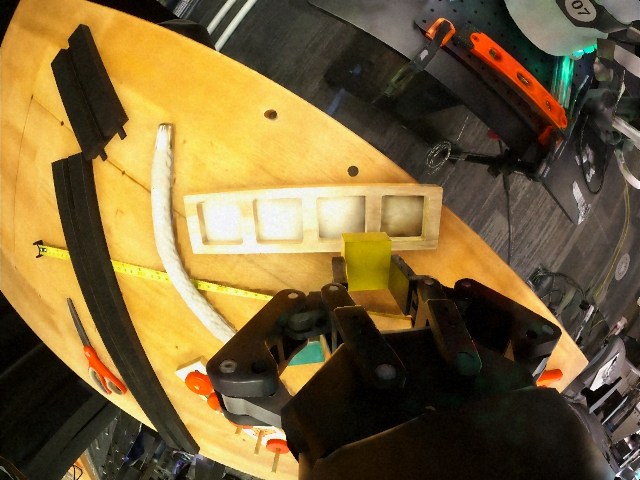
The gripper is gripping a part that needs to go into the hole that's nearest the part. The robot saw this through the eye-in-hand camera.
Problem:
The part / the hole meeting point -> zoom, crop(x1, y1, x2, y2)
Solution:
crop(280, 160, 440, 320)
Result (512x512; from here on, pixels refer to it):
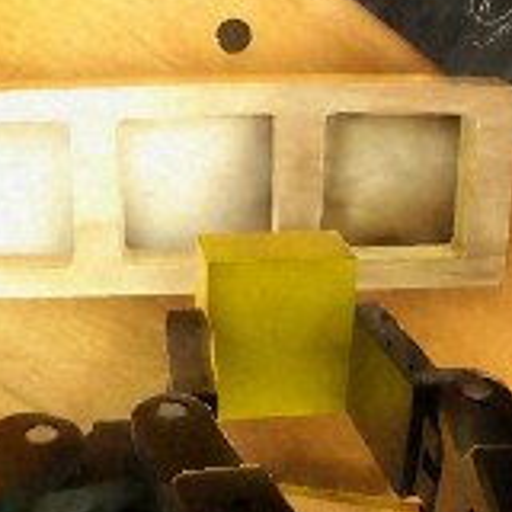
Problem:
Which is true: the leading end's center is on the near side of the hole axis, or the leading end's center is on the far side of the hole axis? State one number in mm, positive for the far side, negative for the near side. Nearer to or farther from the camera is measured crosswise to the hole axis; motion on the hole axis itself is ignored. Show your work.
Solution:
Leading end at (265, 307), hole at (198, 192)
Gap along the axis ≈ 45.2 mm
Pushed straight in, it lands at (244, 237)
Its miss has a component of 55.1 px to the far side
Scale that way ≈ 3.88 px/mm
Offset = 55.1 / 3.88 = 14.2 mm
So: 14.2
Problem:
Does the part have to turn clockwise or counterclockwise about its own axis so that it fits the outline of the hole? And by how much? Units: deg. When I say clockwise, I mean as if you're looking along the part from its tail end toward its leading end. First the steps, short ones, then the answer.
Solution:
Across its leading end, its midline runs from (195, 310) to (332, 304)
Matched to the hole, that would run from (195, 311) to (332, 303)
So it's rolled about 1° clockwise
So: 1° counterclockwise
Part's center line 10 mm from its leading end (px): (274, 327)
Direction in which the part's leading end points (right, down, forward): [-0.04, -0.32, 0.95]
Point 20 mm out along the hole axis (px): (201, 215)
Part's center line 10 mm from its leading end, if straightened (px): (270, 328)
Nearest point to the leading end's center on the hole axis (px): (207, 252)
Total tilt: 4°
